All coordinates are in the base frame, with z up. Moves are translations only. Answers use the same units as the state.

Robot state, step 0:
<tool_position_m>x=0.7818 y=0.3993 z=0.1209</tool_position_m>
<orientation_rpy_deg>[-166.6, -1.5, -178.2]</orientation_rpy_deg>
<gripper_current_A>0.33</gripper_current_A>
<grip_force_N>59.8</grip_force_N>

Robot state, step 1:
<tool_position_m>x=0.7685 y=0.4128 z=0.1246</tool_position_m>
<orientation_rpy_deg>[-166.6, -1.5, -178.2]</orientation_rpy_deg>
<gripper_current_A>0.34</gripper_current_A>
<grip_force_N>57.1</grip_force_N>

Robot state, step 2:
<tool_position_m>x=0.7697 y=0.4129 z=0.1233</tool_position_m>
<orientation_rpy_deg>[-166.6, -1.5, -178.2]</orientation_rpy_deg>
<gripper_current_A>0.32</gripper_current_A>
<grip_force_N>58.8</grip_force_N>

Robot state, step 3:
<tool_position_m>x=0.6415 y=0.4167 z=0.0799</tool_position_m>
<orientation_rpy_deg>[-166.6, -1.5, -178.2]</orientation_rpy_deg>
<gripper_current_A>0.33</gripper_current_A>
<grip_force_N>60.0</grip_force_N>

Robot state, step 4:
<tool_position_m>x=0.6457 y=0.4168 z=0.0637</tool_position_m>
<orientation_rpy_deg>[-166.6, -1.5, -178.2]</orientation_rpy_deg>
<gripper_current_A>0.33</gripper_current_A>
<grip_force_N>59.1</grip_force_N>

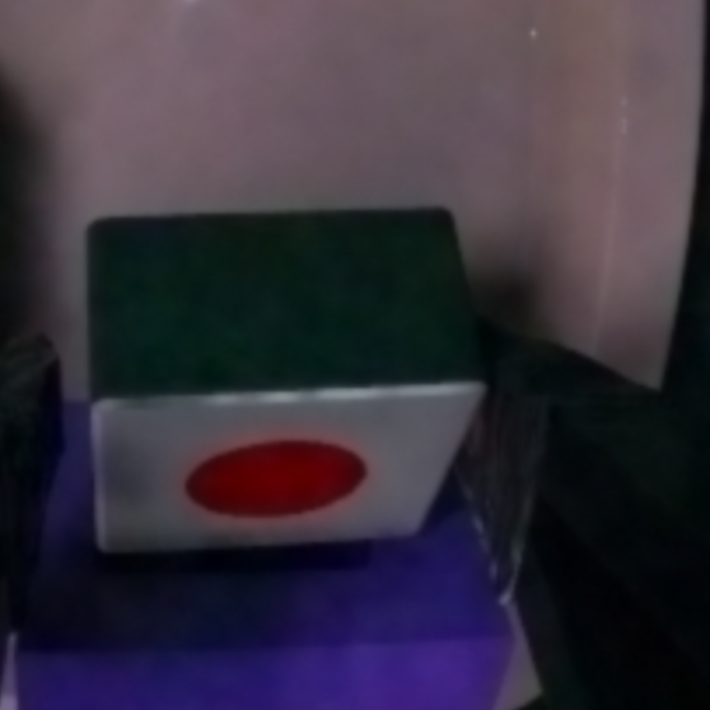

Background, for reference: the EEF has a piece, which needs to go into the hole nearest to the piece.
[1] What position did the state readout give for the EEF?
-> x=0.6457 y=0.4168 z=0.0637

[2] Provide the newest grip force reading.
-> 59.1 N

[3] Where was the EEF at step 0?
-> x=0.7818 y=0.3993 z=0.1209
